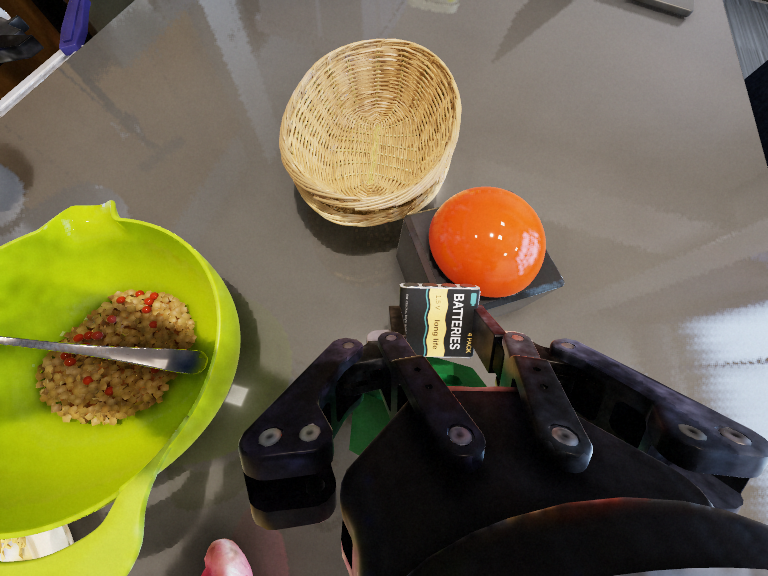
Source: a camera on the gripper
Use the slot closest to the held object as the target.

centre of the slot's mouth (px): x=422, y=376
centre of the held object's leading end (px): x=434, y=354
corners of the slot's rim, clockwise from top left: x=383, y=368, x=457, y=375, x=464, y=385, x=383, y=377
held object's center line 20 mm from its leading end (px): x=436, y=322
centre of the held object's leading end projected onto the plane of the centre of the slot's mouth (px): x=431, y=376
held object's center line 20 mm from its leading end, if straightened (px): x=439, y=322
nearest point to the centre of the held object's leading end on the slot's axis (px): x=425, y=354

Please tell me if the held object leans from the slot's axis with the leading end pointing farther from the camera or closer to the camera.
farther

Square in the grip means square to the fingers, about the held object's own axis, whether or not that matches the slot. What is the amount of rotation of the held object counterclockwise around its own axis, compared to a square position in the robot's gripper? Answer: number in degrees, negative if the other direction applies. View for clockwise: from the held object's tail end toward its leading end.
0

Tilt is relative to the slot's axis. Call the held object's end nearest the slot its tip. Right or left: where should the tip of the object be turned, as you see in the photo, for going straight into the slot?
left

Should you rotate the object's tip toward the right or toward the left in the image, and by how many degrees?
Toward the left, 4°

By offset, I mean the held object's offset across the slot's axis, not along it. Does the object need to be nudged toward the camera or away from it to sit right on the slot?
Toward it

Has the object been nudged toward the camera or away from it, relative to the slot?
Away from it

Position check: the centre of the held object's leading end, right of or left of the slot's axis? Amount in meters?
0.0056 m right
